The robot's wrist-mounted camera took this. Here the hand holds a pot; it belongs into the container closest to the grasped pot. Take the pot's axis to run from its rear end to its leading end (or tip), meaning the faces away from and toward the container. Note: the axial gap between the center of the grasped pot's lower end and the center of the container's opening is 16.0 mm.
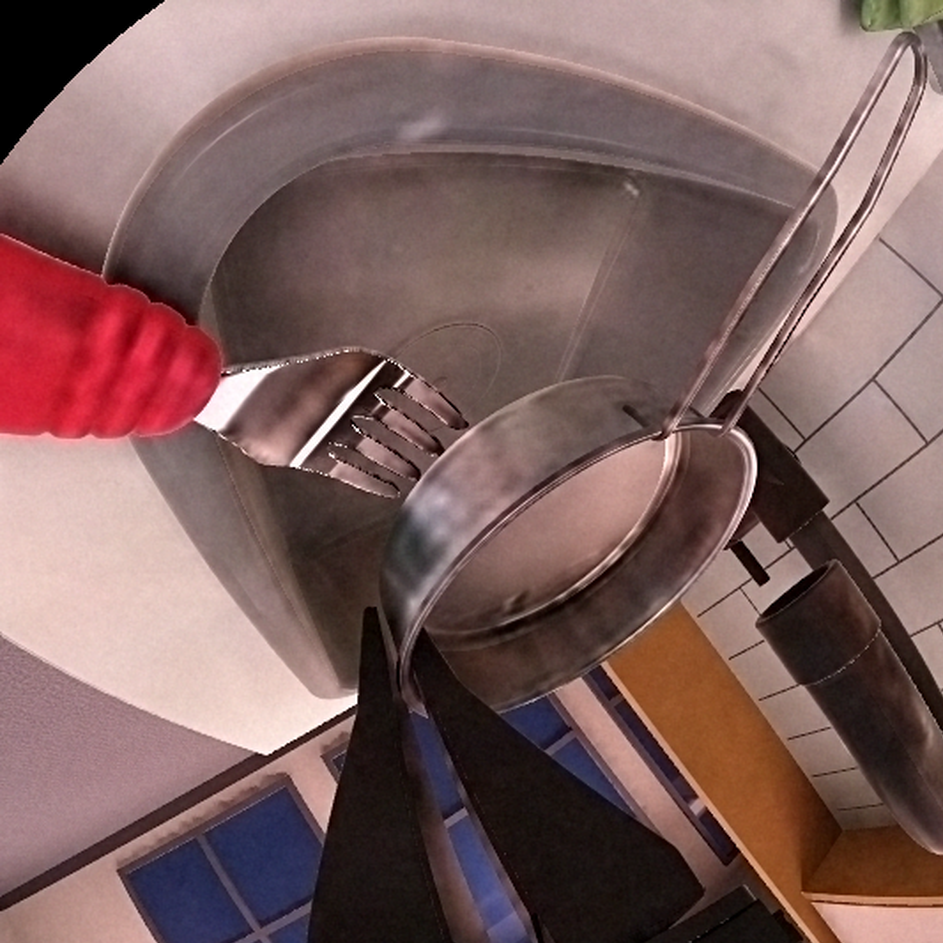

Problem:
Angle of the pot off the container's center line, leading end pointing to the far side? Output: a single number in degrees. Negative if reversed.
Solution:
14
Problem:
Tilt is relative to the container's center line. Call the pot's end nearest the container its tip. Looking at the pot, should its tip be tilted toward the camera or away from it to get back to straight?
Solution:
toward
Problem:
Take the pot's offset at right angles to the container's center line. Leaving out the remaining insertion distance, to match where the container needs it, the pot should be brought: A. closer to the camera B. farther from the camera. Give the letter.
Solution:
B
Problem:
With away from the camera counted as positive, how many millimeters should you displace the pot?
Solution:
28.0 mm
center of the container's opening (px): (532,507)
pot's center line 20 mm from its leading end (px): (585,583)
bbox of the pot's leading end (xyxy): [377, 372, 675, 636]
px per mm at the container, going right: 3.1
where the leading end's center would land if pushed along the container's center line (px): (509,481)
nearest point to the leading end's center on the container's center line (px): (561,545)
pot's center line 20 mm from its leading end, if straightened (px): (588,588)
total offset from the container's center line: 28.0 mm
